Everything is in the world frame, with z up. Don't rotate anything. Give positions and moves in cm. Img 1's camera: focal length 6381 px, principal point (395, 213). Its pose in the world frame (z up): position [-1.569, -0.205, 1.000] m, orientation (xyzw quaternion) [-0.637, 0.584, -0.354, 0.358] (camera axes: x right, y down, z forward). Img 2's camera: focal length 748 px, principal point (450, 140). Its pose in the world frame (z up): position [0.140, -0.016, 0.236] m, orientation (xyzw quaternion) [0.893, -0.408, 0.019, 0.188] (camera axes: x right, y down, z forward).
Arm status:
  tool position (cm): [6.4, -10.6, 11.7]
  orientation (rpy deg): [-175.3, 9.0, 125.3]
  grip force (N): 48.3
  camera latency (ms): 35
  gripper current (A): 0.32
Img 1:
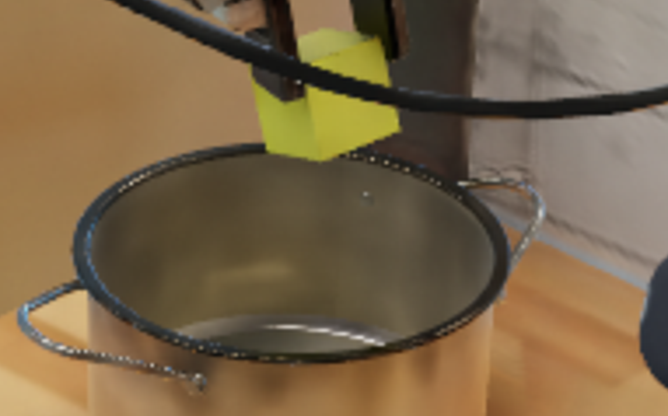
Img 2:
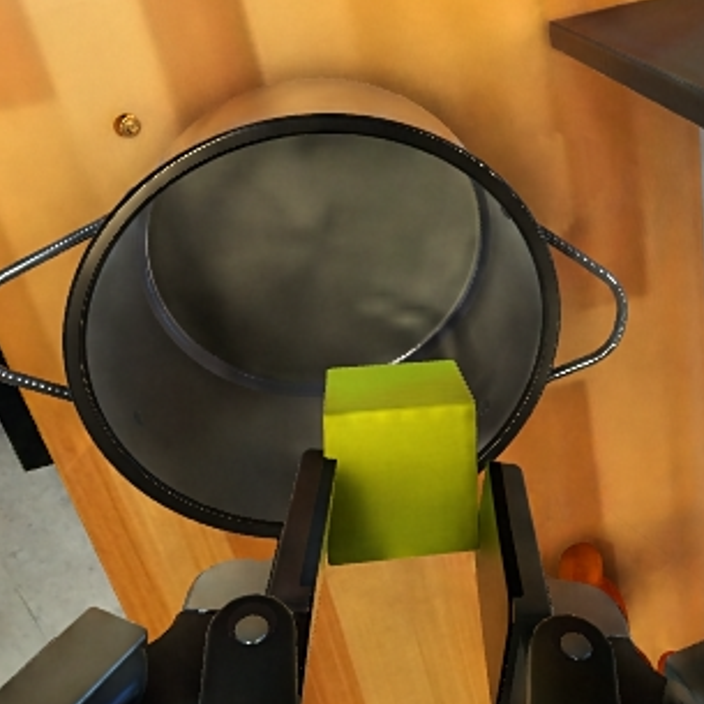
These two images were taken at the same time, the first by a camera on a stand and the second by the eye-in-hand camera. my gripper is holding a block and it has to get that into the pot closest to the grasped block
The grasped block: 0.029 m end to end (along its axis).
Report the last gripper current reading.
0.32 A
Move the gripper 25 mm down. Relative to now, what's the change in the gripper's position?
[0.0, 0.0, -2.5]
